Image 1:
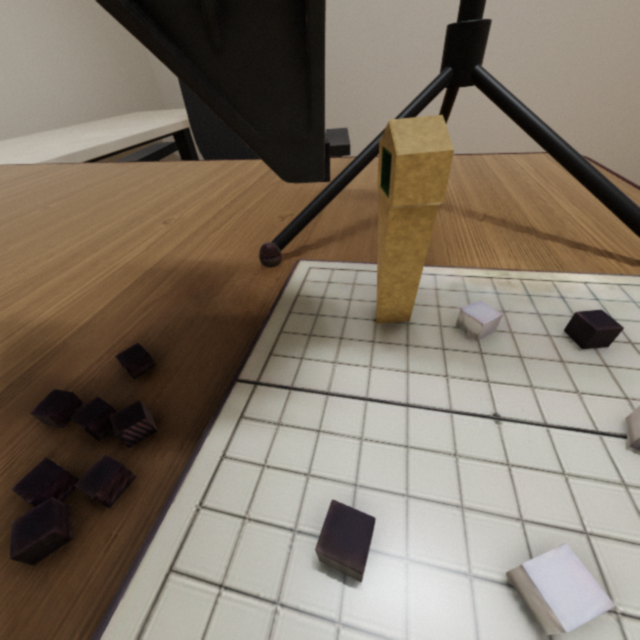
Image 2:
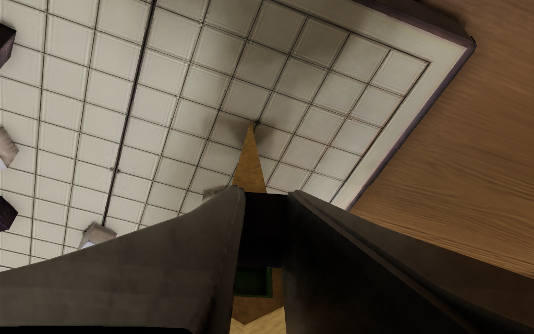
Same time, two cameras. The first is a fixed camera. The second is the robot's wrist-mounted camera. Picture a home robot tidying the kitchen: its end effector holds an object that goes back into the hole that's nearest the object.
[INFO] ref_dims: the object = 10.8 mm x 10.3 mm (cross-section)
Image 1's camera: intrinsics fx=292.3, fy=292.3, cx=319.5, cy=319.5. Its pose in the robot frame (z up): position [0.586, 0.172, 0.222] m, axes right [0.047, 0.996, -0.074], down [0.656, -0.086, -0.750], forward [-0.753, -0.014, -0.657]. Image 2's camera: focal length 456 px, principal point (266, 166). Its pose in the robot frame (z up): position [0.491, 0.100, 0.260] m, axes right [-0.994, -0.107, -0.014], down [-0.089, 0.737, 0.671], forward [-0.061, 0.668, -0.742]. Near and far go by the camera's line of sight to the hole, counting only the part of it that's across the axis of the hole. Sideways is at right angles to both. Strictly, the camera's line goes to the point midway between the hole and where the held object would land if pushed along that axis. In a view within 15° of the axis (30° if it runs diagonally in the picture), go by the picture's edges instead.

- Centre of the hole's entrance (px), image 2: (246, 274)
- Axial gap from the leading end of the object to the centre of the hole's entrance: 18 mm
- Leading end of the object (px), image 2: (258, 246)
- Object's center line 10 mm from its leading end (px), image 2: (263, 216)
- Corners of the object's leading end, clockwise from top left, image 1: (327, 136), (329, 142), (330, 181), (328, 173)
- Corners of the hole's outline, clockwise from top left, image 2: (224, 254), (269, 257), (269, 295), (221, 293)
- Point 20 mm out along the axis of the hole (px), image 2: (253, 221)
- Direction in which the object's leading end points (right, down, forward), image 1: [1.00, -0.06, 0.01]
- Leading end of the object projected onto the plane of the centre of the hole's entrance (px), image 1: (385, 153)
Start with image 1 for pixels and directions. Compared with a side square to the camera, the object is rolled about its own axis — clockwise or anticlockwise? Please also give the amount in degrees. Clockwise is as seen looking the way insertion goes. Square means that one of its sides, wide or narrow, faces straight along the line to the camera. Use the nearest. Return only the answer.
Clockwise, 11 degrees
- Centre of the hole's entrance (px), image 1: (385, 171)
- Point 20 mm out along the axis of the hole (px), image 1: (322, 177)
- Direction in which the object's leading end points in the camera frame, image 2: [-0.11, 0.71, 0.69]
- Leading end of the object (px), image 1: (329, 159)
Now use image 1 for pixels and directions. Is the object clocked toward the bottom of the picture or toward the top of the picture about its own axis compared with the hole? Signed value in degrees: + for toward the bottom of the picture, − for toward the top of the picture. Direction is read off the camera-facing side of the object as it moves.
0
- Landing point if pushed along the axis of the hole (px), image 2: (251, 291)
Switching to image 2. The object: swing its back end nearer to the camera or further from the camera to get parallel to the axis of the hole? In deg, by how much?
Further, 2 degrees
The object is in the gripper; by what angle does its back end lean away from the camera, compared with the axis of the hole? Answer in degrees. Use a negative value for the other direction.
-2
